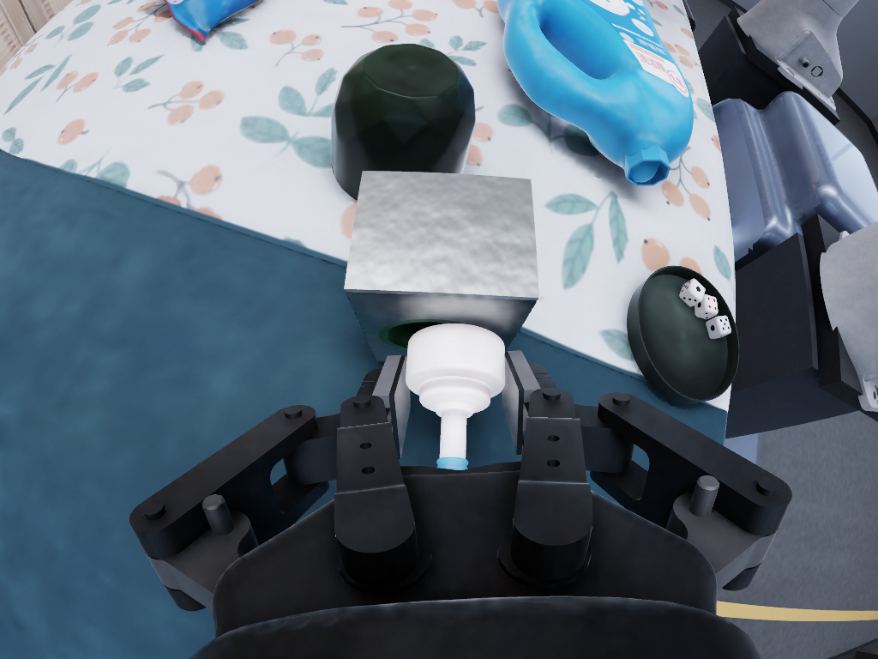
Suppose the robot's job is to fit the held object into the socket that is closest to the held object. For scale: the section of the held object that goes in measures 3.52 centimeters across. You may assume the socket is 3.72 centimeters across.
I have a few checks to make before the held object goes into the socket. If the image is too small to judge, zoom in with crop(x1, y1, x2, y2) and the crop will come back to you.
crop(320, 270, 590, 540)
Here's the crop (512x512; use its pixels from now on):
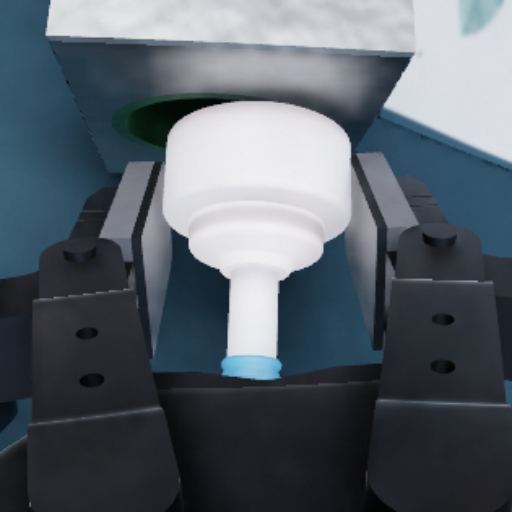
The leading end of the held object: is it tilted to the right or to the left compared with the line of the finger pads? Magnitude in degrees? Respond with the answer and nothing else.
4° right
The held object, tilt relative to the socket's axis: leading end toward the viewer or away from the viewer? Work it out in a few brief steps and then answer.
If it were straight, the held object would be seen about 74° from end-on
It's seen about 63° from end-on
Its rear end leans 74 - 63 = 11° toward the viewer, so its leading end points away from the viewer
Answer: away
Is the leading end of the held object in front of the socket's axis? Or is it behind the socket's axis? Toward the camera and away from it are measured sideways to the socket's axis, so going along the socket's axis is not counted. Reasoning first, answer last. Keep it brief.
Leading end at (258, 146), socket at (217, 130)
Gap along the axis ≈ 4.7 mm
Pushed straight in, it lands at (259, 123)
Its miss has a component of 8.4 px toward the viewer
Scale that way ≈ 1.56 px/mm
Offset = 8.4 / 1.56 = 5.4 mm
Answer: in front
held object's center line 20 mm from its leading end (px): (256, 244)
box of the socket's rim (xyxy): [125, 98, 310, 155]
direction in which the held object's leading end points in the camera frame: [0.04, -0.87, 0.50]
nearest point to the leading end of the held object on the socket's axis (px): (216, 152)
